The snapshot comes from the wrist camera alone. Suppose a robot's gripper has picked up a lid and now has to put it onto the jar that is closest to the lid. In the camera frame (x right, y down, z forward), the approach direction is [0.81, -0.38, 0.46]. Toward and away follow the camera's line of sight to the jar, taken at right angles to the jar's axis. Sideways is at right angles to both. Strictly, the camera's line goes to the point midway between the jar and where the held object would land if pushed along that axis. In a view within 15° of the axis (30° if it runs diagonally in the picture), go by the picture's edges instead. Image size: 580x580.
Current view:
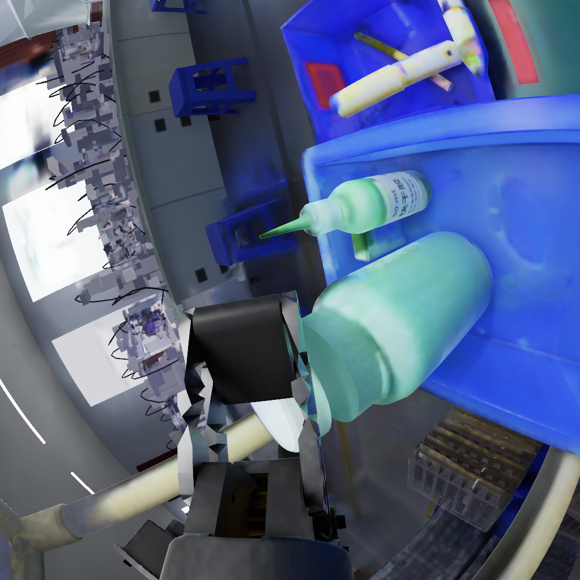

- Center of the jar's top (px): (317, 375)
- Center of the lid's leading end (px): (291, 382)
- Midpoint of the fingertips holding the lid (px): (286, 364)
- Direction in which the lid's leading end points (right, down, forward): [0.82, -0.34, 0.46]
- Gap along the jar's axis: 0.0112 m
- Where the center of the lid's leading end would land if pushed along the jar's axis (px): (307, 372)
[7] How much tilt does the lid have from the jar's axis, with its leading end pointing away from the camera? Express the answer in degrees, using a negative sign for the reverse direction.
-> 1
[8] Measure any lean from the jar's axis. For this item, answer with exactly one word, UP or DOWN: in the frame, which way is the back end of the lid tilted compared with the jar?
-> UP
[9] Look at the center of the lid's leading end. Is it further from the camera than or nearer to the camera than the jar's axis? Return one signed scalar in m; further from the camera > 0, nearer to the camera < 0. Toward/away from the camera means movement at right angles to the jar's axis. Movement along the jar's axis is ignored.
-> 0.0096
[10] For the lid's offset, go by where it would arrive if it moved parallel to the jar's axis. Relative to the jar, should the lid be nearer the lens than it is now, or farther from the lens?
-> Nearer
